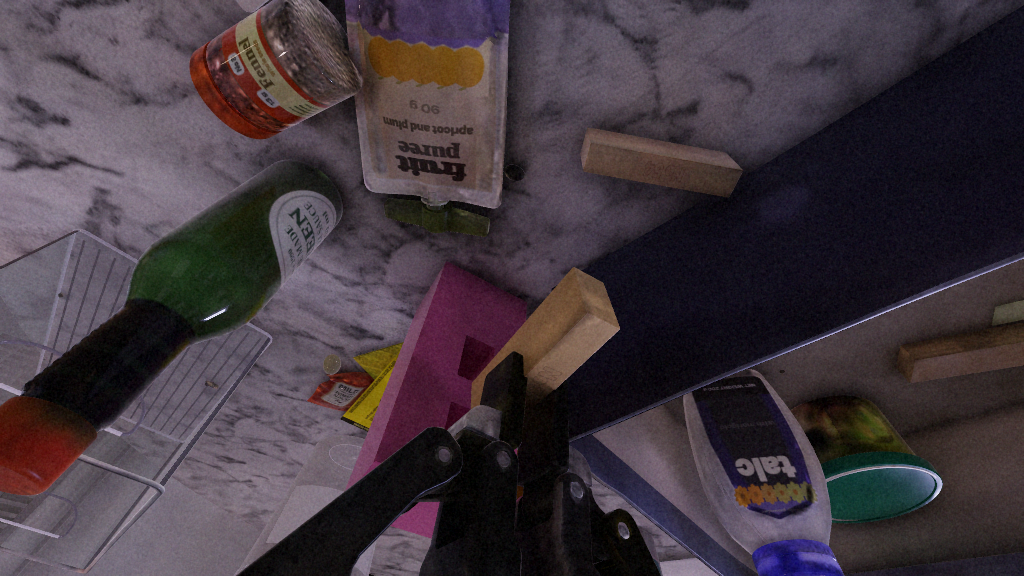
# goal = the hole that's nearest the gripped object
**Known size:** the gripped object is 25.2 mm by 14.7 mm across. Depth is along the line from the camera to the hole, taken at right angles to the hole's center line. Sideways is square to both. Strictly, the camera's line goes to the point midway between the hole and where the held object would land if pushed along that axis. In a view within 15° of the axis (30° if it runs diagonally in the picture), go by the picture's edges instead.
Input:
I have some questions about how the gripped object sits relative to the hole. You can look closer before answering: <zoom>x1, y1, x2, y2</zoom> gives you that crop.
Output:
<zoom>380, 210, 690, 520</zoom>
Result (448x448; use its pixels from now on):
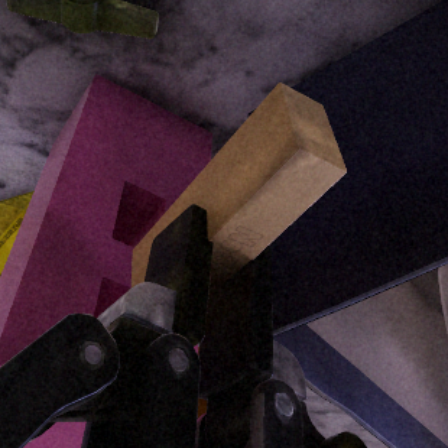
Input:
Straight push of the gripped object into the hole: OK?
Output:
Not yet. Swing the gripped object's rear end 4.0° toward the camera, pivoting on its leading end. Twist it 5.7° clockwise, as seen from its rear end. Then push it straight in.
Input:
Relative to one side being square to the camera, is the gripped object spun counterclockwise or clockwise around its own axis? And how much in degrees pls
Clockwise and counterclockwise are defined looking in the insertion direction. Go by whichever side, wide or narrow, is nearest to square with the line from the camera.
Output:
counterclockwise, 35.2°
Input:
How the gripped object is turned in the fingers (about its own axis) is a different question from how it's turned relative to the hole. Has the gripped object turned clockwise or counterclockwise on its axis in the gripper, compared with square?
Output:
counterclockwise
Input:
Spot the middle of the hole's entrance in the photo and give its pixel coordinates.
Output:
(120, 325)
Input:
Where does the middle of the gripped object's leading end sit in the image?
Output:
(151, 290)
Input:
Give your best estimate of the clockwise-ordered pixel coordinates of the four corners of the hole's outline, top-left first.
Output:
(102, 276), (151, 296), (139, 379), (83, 358)
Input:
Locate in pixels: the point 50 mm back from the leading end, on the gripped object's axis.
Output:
(249, 189)
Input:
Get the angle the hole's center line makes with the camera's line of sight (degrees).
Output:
36.9°
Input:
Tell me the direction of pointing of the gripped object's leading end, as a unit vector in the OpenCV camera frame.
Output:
[-0.54, 0.68, 0.50]
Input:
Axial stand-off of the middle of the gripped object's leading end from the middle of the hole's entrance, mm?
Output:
21.9 mm
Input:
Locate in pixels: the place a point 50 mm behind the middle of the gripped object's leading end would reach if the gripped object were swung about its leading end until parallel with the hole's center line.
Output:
(244, 195)
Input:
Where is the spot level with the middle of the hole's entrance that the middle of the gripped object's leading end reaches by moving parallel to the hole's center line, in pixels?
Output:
(119, 323)
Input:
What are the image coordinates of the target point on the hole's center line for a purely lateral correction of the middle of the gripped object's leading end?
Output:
(152, 292)
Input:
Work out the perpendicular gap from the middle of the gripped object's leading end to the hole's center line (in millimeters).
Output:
0.6 mm
